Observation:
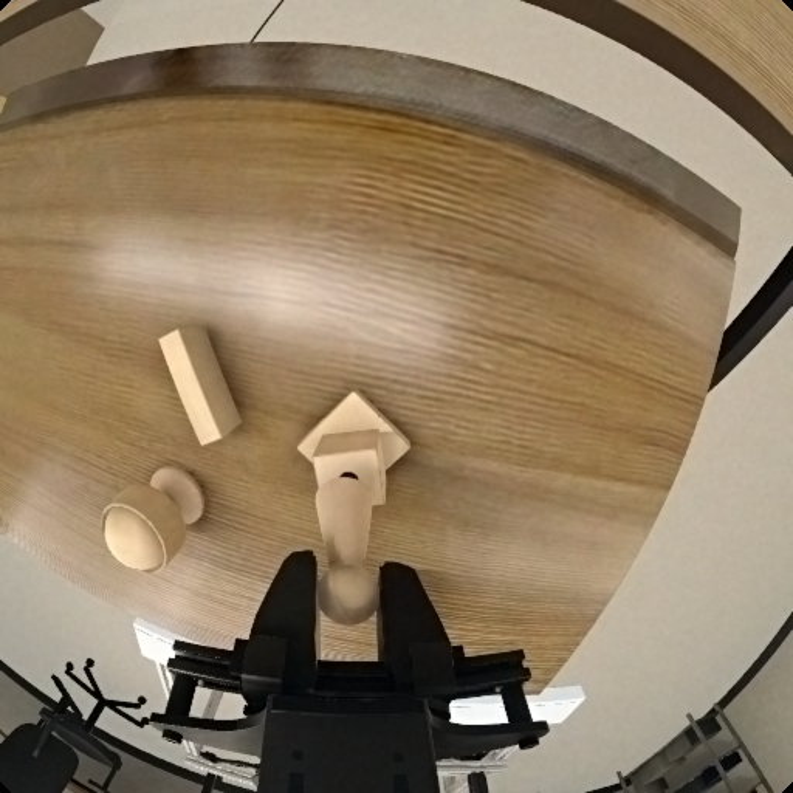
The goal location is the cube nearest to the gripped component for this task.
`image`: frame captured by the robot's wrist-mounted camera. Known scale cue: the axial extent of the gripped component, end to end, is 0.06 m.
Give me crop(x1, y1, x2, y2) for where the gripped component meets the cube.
crop(200, 420, 480, 700)
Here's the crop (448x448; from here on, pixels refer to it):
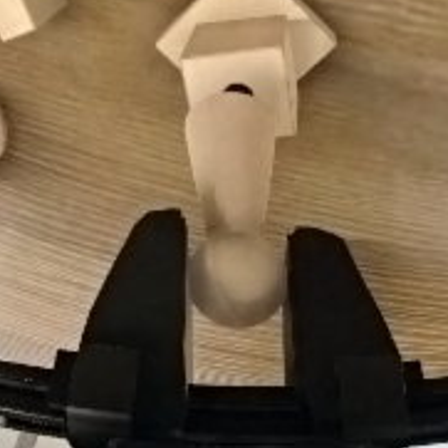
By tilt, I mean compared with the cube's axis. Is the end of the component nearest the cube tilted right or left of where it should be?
left
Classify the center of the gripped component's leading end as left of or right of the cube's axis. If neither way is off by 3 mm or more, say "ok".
ok
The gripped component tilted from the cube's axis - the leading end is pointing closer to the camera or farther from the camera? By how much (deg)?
closer, 8°
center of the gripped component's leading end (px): (230, 127)
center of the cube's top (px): (238, 98)
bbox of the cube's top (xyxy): [177, 46, 297, 145]
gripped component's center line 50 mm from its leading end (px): (237, 279)
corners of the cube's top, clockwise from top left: (177, 57), (284, 46), (297, 136), (196, 145)
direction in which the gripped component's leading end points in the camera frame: [-0.13, -0.40, 0.91]
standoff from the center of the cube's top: 18.5 mm
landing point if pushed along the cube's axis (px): (238, 97)
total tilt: 12°
